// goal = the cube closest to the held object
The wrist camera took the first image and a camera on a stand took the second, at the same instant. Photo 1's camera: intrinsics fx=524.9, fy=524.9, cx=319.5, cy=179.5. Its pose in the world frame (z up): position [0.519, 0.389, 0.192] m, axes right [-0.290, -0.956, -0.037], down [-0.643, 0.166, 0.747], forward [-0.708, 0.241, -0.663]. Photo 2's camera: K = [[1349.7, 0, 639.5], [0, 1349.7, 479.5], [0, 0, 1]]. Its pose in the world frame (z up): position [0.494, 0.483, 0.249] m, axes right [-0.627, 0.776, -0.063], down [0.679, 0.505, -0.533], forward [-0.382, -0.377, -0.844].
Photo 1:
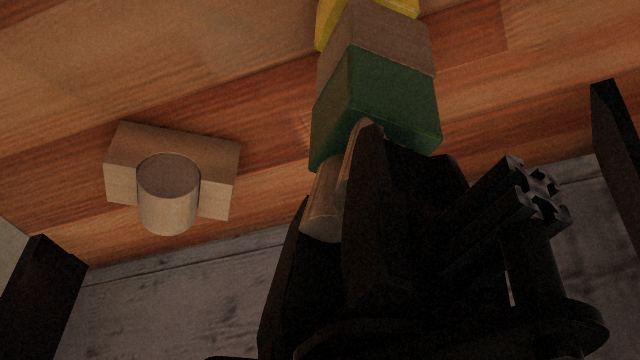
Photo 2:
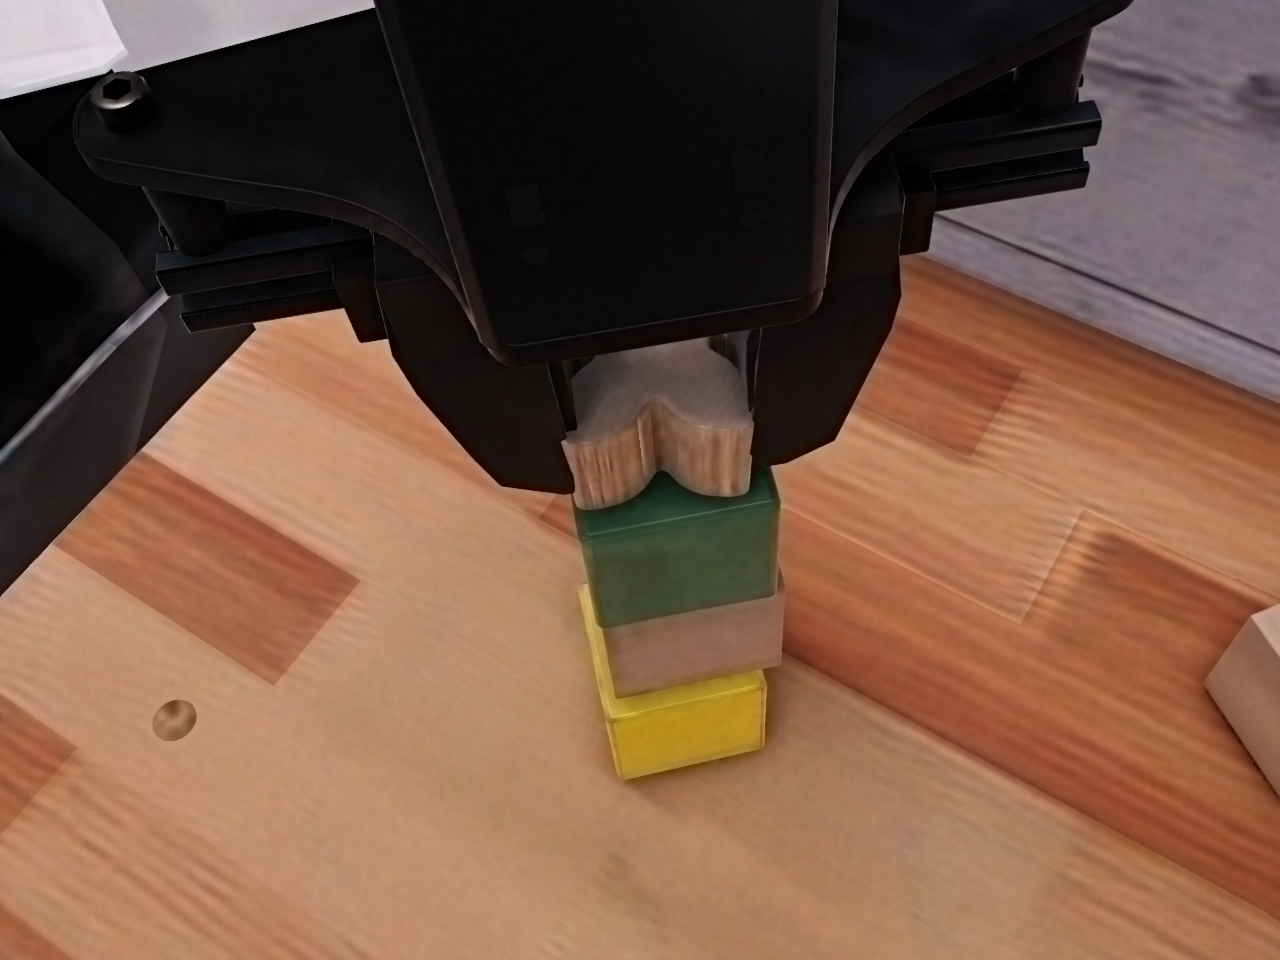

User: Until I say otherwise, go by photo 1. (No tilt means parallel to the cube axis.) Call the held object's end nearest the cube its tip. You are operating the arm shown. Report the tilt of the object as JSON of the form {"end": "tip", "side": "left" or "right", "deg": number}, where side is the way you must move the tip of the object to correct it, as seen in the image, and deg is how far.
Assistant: {"end": "tip", "side": "left", "deg": 9.3}

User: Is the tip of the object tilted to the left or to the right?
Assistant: The tip is tilted to the right.

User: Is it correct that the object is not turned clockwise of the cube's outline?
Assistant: No

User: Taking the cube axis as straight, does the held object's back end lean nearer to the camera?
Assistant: yes

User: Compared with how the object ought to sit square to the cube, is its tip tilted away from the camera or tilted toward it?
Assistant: Away from the camera
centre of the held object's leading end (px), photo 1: x=374, y=165
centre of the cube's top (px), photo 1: x=373, y=157
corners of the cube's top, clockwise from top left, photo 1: x=349, y=104, x=446, y=140, x=393, y=200, x=306, y=172
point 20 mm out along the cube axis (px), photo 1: x=375, y=213
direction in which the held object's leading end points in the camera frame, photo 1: [0.21, -0.66, 0.72]
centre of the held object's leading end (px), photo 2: x=657, y=424
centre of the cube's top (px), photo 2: x=661, y=437
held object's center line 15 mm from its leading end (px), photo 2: x=653, y=379
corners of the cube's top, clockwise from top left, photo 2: x=548, y=376, x=737, y=341, x=783, y=503, x=579, y=542
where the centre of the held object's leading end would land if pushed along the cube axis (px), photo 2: x=658, y=438
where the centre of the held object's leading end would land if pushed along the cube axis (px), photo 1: x=374, y=156
